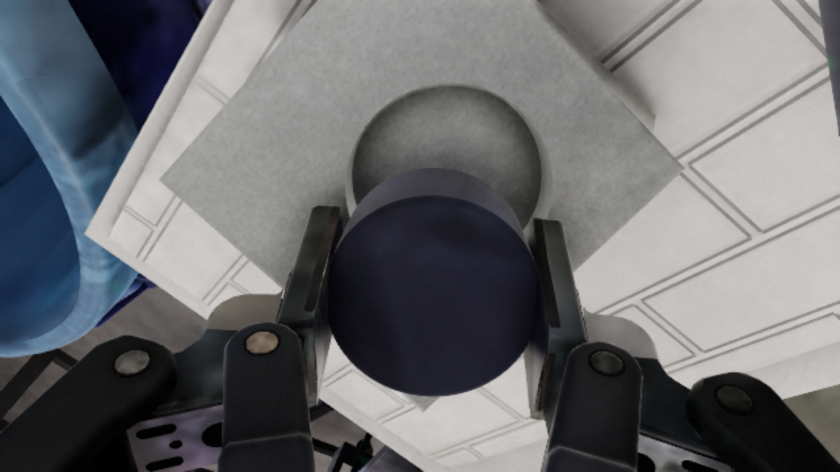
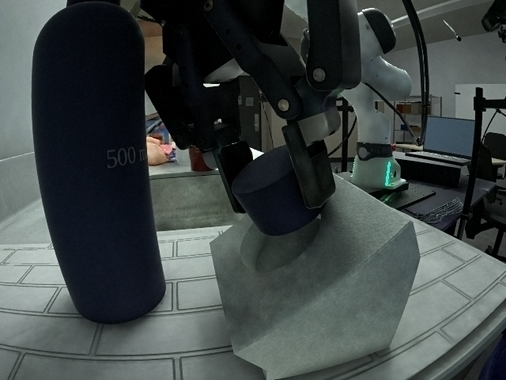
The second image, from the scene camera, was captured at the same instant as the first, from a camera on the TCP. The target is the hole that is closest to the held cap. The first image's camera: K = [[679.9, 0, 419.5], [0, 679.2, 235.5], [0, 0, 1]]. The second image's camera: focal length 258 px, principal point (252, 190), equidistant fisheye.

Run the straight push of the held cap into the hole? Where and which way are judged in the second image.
Not yet. Tilt the held cap's tail end 3° to the left, pivoting on its leading end. Shift the held cap 1.34 cm to the left and 0.85 cm toward the viewer. Then push it straight in.
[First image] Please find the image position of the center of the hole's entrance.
(449, 189)
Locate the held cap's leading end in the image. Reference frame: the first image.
(433, 256)
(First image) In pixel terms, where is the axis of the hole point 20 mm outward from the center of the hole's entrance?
(452, 207)
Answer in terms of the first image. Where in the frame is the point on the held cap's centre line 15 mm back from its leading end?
(432, 279)
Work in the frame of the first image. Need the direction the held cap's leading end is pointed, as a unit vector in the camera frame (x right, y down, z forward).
[0.03, -0.30, 0.95]
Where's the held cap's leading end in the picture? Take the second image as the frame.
(291, 207)
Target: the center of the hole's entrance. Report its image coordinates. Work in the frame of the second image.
(278, 232)
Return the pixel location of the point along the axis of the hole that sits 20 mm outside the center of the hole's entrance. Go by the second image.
(256, 205)
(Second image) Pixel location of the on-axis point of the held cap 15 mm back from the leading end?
(279, 185)
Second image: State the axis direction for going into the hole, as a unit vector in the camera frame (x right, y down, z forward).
[0.55, 0.72, 0.43]
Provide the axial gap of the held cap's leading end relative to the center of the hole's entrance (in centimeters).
0.15
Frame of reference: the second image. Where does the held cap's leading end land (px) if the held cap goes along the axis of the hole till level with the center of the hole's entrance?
(293, 209)
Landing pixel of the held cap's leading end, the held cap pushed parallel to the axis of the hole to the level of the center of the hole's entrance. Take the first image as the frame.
(433, 254)
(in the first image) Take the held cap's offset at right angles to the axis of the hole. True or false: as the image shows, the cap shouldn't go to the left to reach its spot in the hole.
True
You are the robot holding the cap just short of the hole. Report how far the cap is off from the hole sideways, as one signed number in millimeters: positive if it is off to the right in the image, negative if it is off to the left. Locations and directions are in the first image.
-3.5 mm
